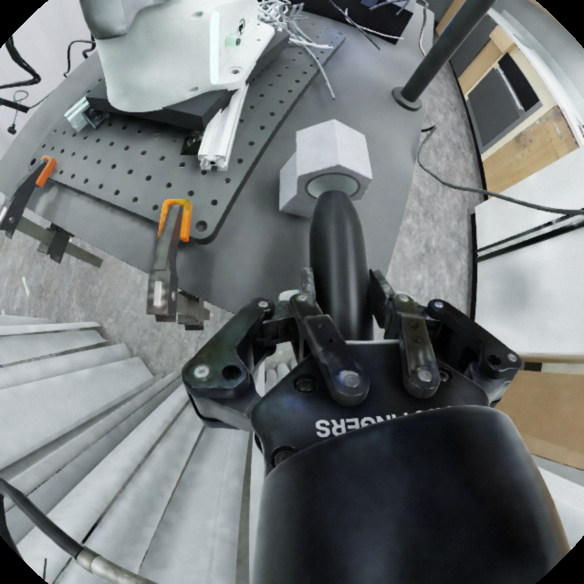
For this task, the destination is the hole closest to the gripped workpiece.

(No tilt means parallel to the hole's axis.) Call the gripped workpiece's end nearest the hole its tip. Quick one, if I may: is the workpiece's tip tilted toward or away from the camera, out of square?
Away
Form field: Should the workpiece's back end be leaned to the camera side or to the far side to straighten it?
The back end should be leaned 9.1° to the far side.
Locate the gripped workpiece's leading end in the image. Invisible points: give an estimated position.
[333, 199]
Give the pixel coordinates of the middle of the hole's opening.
[332, 188]
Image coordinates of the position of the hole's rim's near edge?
[331, 174]
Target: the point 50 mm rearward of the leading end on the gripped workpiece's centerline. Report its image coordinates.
[338, 258]
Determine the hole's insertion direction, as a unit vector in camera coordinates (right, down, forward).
[0.00, -0.99, 0.15]
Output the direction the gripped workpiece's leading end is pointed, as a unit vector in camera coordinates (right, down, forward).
[0.00, -0.95, 0.31]
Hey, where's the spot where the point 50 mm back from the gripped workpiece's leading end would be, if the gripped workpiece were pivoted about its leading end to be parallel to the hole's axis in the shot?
[336, 262]
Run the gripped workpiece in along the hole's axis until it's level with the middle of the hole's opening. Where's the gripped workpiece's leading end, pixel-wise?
[332, 187]
